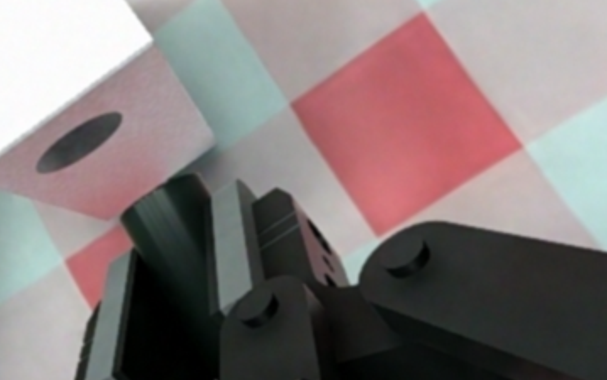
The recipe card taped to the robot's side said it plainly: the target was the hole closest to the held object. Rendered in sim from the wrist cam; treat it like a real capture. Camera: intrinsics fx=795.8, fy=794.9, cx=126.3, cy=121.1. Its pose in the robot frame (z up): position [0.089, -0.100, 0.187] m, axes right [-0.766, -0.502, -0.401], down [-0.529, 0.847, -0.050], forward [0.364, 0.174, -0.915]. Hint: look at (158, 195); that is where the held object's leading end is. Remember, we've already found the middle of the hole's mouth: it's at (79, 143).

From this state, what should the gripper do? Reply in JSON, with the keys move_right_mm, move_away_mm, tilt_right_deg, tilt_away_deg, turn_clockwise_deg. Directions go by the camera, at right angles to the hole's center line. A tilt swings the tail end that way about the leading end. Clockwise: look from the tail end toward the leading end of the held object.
{"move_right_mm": -6.4, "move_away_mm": 6.0, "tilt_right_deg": 4, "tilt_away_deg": -1, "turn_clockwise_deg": 0}
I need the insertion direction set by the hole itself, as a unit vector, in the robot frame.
[0.94, -0.34, 0.00]
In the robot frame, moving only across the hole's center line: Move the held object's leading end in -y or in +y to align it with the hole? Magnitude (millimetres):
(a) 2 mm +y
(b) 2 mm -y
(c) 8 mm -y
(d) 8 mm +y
d
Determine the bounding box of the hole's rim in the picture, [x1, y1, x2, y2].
[35, 112, 122, 173]
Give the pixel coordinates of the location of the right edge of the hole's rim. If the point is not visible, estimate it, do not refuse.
(122, 115)
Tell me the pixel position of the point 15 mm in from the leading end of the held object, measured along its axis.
(203, 271)
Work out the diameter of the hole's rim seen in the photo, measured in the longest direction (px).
102 px
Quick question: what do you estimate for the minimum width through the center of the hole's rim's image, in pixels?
30 px
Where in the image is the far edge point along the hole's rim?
(88, 154)
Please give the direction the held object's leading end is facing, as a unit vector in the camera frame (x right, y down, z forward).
[-0.50, -0.82, 0.27]
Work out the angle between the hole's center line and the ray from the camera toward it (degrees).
73°
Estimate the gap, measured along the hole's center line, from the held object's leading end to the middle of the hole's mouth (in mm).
18 mm
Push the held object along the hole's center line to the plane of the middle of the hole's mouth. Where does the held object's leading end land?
(103, 116)
